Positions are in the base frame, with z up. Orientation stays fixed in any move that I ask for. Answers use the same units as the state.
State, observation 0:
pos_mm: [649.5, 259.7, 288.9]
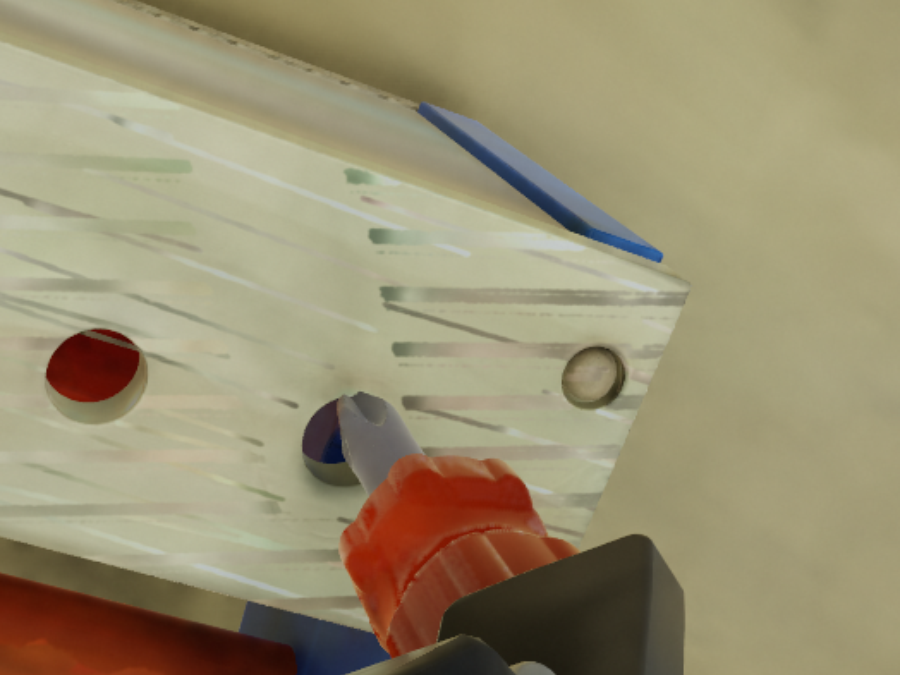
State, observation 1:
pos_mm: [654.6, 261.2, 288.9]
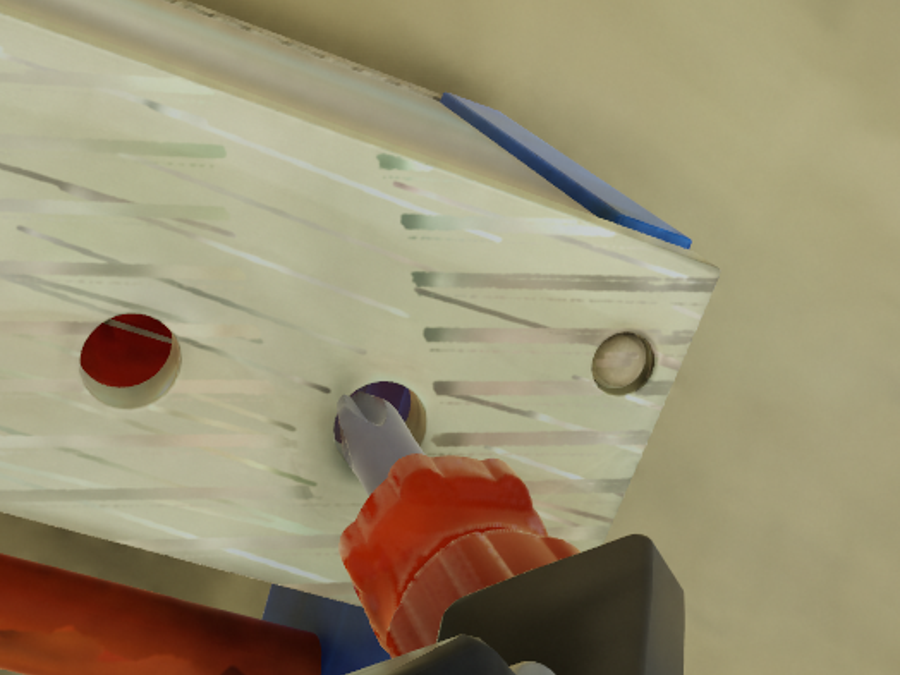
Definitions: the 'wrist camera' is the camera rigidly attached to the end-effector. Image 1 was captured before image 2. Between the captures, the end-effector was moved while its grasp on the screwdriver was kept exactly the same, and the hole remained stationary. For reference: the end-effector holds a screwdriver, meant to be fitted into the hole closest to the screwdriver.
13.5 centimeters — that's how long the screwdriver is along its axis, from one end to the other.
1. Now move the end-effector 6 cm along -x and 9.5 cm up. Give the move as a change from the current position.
[-60.0, 0.0, 95.0]
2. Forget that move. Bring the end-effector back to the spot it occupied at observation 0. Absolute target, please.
[649.5, 259.7, 288.9]
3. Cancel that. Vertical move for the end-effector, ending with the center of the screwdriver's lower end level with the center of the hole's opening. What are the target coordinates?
[654.6, 261.2, 286.1]
